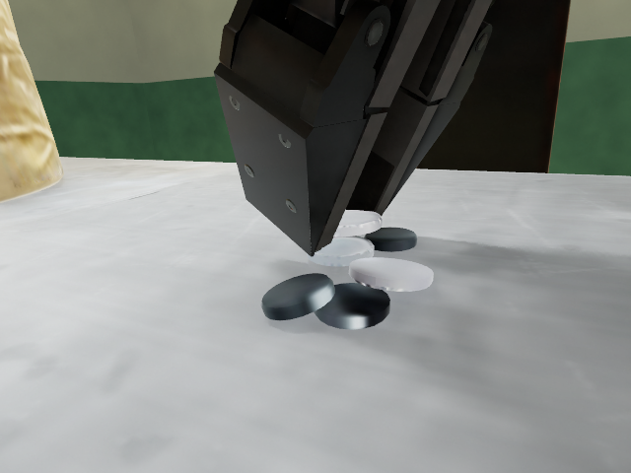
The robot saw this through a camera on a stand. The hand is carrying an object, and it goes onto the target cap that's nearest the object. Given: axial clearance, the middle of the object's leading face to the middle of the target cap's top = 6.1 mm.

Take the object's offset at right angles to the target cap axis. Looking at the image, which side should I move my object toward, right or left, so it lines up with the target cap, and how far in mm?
Left, 2.0 mm
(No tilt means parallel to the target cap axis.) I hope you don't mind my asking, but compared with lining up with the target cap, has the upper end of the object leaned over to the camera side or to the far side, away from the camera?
Far side
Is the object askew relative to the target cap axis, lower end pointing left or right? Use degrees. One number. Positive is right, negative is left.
2.4
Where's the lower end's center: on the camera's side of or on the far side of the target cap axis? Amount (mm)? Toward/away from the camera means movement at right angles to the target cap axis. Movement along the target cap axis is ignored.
3.0 mm to the camera's side
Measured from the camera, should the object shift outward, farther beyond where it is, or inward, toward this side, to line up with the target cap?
Outward
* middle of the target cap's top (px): (339, 244)
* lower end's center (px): (346, 226)
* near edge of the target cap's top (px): (339, 256)
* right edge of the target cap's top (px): (374, 243)
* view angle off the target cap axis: 70.4 degrees
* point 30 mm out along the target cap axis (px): (336, 136)
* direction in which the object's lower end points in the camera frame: [0.09, 0.96, 0.27]
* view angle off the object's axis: 75.4 degrees
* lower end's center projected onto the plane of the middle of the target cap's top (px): (347, 247)
